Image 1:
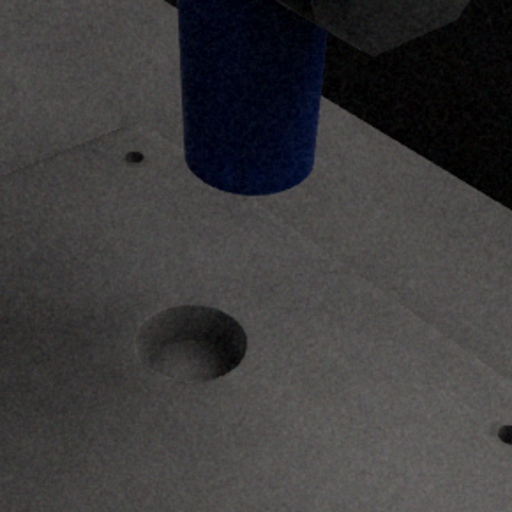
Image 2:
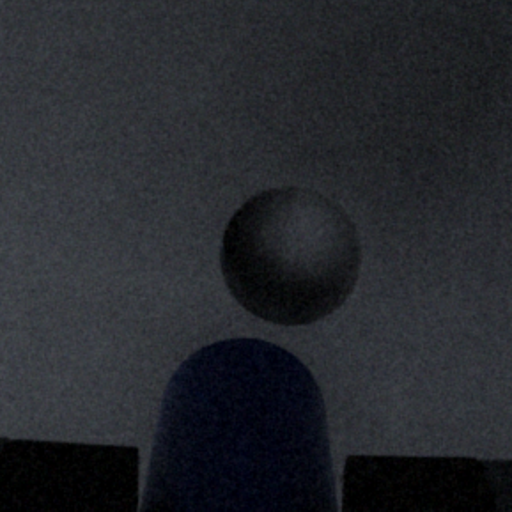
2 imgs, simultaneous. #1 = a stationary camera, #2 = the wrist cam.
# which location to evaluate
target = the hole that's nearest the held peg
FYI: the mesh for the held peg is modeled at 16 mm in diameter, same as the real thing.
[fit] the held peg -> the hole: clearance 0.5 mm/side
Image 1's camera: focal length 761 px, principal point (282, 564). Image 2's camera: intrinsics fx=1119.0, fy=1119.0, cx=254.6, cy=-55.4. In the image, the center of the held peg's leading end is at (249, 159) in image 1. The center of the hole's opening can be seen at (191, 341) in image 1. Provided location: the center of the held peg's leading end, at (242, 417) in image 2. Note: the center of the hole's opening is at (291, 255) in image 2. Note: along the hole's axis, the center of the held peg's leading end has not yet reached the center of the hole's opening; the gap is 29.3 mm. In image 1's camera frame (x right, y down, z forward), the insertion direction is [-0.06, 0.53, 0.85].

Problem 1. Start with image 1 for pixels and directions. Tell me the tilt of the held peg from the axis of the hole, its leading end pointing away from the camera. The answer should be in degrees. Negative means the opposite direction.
0

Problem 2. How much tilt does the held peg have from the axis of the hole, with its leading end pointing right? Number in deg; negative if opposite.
0
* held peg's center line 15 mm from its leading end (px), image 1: (253, 23)
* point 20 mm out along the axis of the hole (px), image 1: (184, 225)
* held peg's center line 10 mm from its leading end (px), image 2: (240, 471)
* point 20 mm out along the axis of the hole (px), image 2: (299, 317)
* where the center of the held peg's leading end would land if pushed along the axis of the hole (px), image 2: (244, 305)
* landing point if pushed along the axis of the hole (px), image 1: (245, 342)

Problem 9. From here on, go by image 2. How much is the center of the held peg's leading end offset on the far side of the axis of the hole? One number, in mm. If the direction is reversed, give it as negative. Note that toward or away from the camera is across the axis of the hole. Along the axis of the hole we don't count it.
5.9
